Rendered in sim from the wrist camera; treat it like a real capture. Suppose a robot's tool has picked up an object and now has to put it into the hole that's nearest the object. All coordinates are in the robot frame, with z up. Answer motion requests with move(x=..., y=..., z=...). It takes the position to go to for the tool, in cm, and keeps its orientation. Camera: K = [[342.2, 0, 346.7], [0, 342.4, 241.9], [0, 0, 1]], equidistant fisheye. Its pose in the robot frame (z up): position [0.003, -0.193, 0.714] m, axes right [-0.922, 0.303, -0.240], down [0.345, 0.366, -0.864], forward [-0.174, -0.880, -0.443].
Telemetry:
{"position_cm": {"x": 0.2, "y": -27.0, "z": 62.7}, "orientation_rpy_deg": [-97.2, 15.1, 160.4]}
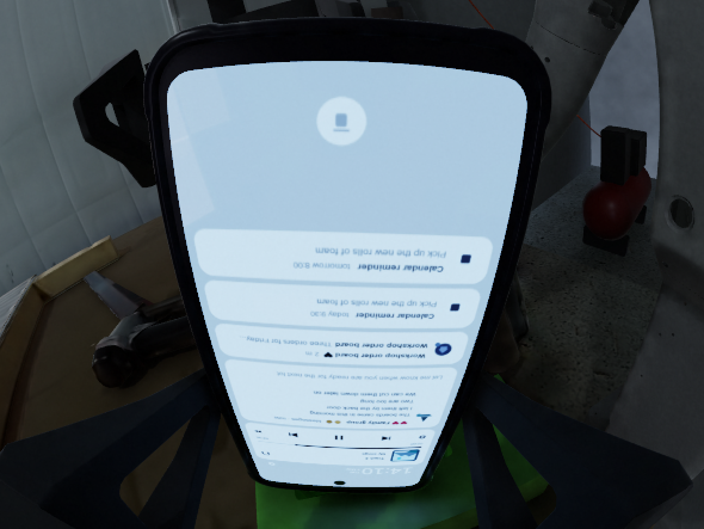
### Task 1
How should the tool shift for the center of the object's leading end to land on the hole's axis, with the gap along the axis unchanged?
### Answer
move(x=-1.4, y=-27.5, z=62.7)
